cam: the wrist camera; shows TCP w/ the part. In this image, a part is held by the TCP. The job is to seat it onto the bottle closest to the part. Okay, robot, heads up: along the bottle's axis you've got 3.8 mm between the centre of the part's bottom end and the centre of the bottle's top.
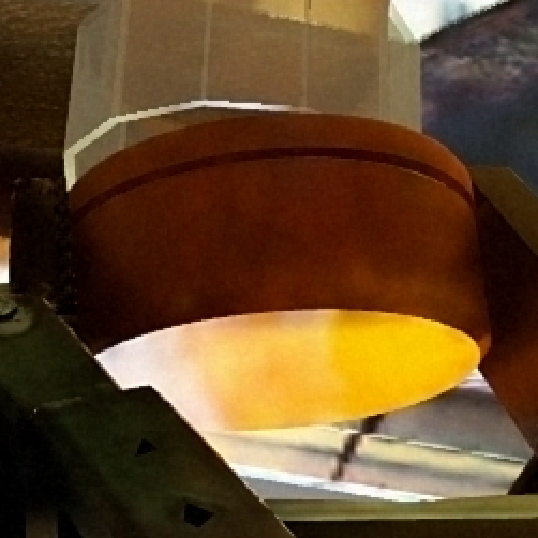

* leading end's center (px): [256, 210]
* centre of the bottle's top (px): [235, 186]
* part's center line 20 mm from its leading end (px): [270, 351]
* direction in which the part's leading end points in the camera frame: [0.00, -0.90, 0.43]
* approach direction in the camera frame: [0.12, -0.92, 0.38]
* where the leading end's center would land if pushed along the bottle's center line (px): [257, 184]
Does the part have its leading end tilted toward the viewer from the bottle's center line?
no
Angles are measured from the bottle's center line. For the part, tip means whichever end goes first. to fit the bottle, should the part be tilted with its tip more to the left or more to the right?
right
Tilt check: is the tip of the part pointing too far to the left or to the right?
left
